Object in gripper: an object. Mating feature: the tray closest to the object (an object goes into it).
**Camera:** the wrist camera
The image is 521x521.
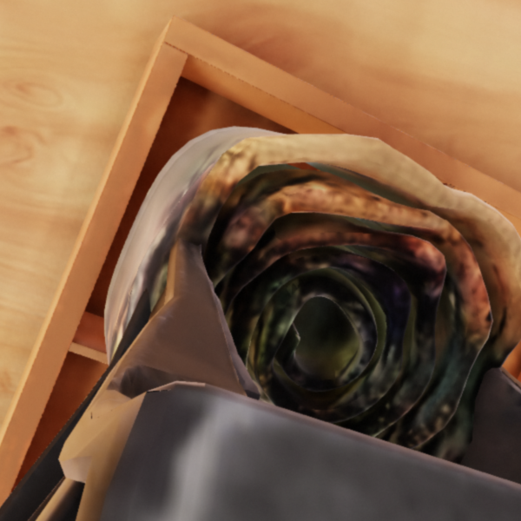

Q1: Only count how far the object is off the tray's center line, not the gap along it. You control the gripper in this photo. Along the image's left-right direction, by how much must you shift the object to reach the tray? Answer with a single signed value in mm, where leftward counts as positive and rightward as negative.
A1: -1.7 mm

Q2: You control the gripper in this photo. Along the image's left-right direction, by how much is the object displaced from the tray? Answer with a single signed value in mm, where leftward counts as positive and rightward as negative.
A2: +1.7 mm

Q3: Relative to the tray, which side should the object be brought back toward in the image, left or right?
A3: Right

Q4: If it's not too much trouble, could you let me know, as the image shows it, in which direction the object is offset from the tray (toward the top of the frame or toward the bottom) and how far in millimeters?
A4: Toward the bottom of the frame, 7.6 mm

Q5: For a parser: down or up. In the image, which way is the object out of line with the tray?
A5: down

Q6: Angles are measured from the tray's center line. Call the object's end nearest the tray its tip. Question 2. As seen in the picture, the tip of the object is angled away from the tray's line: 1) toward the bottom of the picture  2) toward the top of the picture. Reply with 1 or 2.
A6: 2
